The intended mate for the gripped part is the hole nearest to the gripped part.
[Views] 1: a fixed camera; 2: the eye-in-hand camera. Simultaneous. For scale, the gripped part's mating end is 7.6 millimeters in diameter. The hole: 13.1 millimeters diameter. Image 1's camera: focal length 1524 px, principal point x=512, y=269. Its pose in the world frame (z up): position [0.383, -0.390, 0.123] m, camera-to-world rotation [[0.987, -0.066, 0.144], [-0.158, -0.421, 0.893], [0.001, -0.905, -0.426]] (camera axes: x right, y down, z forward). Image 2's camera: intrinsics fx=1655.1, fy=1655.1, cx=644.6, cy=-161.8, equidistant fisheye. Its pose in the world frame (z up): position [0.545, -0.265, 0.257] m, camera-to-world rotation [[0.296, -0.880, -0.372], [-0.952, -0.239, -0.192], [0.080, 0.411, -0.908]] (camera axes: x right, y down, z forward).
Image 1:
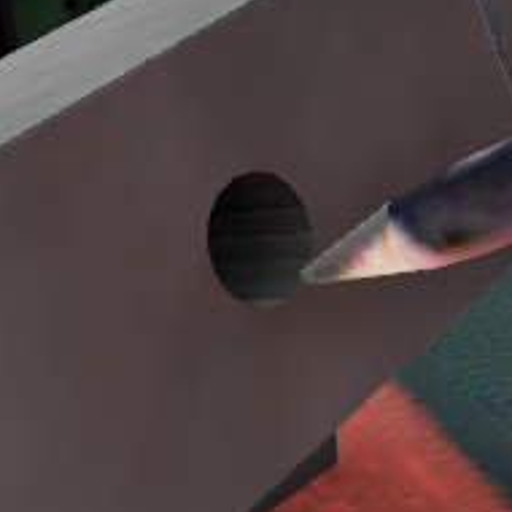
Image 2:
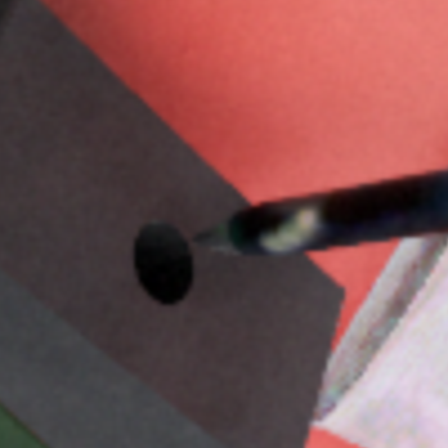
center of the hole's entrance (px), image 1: x=261, y=239
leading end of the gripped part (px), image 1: x=306, y=277
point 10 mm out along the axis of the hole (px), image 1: x=335, y=234
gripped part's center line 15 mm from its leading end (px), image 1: x=423, y=227
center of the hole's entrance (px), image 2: x=164, y=262
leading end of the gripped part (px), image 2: x=197, y=240
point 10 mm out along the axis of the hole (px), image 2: x=211, y=251
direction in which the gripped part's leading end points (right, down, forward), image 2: [-0.74, 0.26, 0.62]
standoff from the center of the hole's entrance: 4.8 mm
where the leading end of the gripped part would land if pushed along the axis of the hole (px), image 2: x=174, y=245
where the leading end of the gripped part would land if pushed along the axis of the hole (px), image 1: x=272, y=278
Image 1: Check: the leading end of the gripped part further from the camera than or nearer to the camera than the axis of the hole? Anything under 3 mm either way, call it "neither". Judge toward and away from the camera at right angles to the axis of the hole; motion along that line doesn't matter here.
neither
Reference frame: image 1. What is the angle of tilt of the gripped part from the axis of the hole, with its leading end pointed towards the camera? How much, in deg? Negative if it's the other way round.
3
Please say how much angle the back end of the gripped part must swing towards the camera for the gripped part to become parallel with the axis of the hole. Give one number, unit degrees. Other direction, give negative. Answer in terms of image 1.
3
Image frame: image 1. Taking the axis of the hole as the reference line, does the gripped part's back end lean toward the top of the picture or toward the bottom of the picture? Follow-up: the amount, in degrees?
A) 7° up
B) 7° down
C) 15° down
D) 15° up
D
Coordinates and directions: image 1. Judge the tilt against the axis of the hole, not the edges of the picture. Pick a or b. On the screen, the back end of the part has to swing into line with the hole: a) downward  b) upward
a
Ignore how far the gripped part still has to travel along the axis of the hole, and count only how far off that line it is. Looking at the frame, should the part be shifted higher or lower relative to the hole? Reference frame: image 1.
Higher
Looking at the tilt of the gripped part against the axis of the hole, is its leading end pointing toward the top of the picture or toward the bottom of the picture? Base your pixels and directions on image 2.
up
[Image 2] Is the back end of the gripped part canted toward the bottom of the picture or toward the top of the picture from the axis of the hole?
down
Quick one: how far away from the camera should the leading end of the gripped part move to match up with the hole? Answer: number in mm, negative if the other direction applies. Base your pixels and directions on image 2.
-3.2
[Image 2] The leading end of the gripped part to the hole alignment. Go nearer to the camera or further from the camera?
nearer
